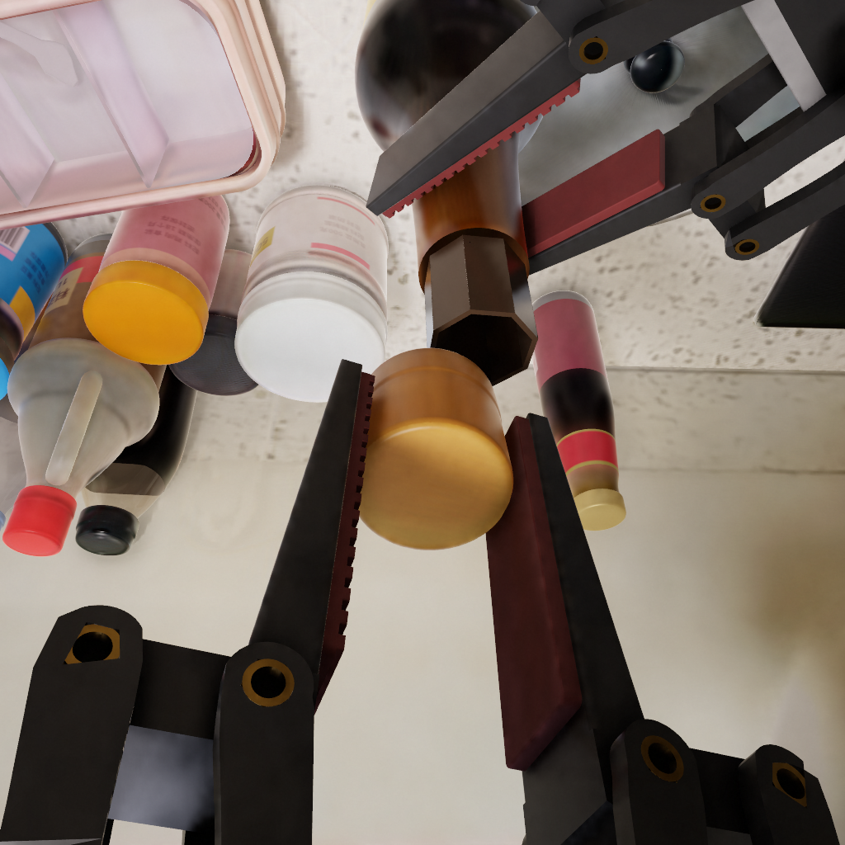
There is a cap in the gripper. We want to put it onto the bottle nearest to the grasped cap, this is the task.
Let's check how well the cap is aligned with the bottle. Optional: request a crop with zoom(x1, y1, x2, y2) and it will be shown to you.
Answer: zoom(300, 160, 700, 560)
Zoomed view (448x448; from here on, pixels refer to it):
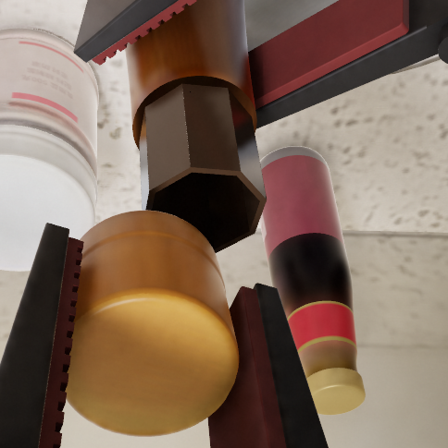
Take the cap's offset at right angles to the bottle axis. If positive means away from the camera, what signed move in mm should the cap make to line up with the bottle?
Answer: -1.7 mm
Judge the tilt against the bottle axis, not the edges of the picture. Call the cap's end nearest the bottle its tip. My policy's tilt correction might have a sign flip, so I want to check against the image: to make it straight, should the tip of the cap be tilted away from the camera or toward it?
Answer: The tip should be tilted toward the camera.
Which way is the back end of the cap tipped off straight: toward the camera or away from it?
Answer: The back end is tipped toward the camera.
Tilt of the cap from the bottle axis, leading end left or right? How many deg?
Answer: 1.4° left
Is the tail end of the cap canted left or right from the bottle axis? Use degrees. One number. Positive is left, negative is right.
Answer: -1.4
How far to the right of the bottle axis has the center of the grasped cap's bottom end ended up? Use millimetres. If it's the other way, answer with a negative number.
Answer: -14.2
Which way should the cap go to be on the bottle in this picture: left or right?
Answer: right
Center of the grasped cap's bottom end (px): (142, 277)
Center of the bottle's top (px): (203, 213)
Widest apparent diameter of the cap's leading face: 153 px
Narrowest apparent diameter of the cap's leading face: 130 px
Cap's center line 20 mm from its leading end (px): (145, 331)
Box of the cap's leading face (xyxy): [66, 209, 219, 339]
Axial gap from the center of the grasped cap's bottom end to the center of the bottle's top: 16.2 mm
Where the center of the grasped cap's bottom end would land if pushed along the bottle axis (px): (141, 223)
